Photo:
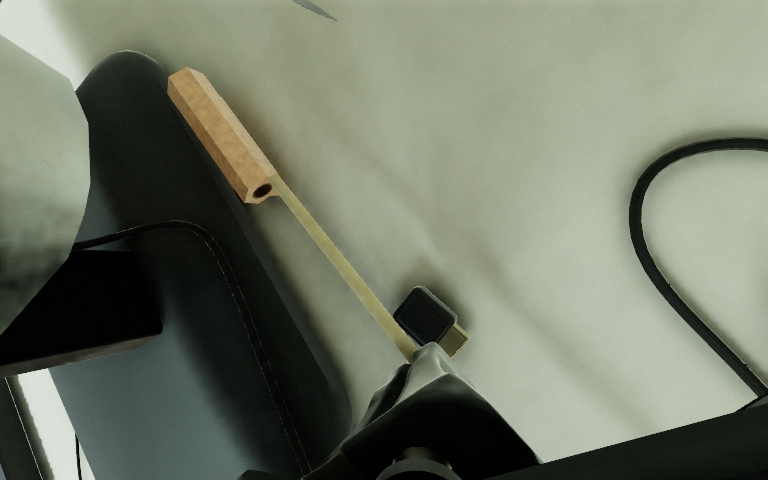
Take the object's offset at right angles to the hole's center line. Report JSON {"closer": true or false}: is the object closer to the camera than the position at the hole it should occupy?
{"closer": true}
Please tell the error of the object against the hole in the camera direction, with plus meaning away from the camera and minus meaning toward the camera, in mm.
-5 mm
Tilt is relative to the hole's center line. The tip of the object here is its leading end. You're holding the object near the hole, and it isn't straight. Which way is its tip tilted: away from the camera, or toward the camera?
away
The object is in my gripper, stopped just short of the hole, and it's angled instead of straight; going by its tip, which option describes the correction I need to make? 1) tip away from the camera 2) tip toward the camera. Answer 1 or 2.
2
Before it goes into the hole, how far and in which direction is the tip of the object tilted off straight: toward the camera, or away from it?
5.7° away from the camera
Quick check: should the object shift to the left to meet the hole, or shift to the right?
It should shift to the left.
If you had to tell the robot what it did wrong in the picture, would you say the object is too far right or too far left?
I'd say it's too far right.
